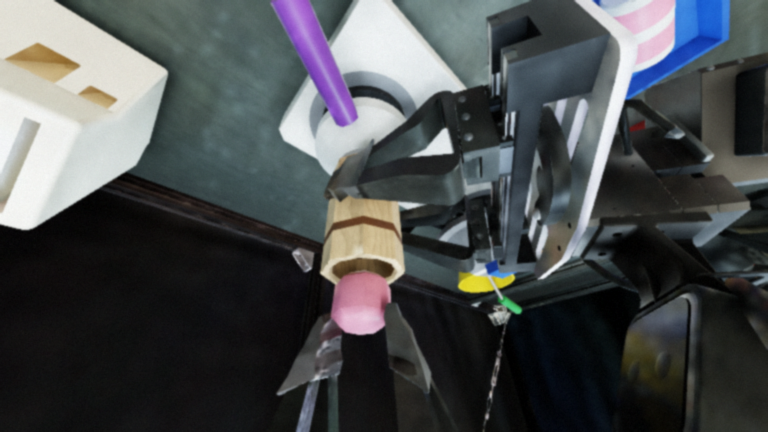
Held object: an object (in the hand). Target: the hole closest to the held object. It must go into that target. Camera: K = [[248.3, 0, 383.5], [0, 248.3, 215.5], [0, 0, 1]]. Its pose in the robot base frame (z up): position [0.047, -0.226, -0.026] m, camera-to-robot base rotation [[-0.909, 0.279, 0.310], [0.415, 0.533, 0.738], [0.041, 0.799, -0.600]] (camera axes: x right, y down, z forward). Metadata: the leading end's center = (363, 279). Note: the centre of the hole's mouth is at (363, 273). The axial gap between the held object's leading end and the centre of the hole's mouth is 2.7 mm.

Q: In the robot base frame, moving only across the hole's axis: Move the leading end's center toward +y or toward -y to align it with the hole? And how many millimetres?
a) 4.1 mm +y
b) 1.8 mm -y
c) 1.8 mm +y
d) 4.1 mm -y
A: b

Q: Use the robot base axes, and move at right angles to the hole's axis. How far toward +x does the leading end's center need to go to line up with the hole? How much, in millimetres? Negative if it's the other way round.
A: -0.8

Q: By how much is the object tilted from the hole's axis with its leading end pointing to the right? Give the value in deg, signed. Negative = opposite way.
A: 2

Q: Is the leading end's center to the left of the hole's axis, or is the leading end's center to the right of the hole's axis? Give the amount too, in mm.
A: 0.1 mm right

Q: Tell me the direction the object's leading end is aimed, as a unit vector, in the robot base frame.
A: [0.02, 0.12, -0.99]

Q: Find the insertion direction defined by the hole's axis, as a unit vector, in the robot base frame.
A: [0.00, 0.00, -1.00]

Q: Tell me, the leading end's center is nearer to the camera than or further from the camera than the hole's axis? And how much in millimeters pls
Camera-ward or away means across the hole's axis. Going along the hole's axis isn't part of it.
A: 2.0 mm further

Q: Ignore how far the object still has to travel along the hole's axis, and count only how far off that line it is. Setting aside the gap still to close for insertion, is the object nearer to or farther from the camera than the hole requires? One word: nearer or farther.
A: farther

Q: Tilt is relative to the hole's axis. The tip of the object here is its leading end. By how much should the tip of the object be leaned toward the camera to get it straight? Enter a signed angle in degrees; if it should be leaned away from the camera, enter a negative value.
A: 7°

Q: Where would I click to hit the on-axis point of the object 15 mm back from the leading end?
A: (361, 306)

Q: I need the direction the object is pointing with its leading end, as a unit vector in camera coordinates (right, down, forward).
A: [-0.01, -0.72, 0.69]

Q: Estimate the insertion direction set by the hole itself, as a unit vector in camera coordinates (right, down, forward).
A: [-0.04, -0.80, 0.60]

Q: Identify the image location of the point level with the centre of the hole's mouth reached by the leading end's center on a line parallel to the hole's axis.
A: (363, 275)
